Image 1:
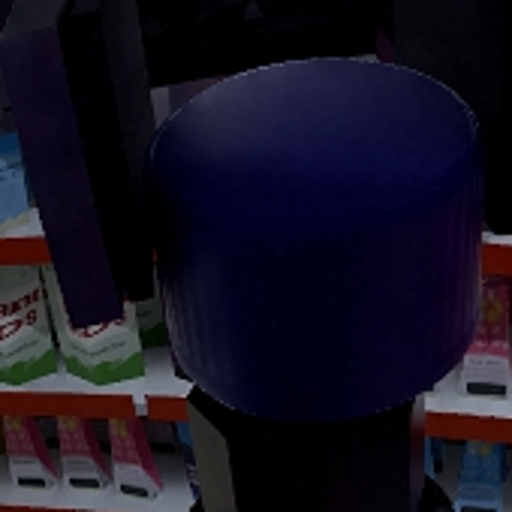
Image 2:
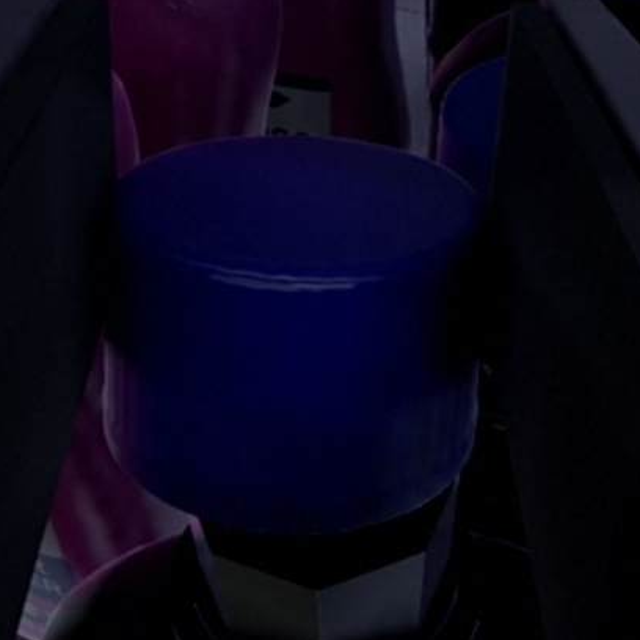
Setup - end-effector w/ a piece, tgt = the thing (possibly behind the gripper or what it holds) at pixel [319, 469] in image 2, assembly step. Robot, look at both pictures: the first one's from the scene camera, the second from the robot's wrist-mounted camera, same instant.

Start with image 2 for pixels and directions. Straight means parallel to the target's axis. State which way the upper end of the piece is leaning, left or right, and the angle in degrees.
Right, 5.0 degrees

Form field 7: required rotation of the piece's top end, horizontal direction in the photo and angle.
Left, 5.0°

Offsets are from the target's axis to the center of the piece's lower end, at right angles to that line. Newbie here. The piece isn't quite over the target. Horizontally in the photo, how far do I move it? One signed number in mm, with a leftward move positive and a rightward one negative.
-2.1 mm

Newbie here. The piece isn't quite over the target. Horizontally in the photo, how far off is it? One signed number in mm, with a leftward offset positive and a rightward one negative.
+2.1 mm

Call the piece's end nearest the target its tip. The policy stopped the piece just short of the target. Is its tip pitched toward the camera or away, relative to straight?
Its tip is pitched toward the camera.

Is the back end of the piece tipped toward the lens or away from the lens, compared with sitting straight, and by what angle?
Away from the lens, 16.0°

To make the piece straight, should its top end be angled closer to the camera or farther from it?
It should be angled closer to the camera.
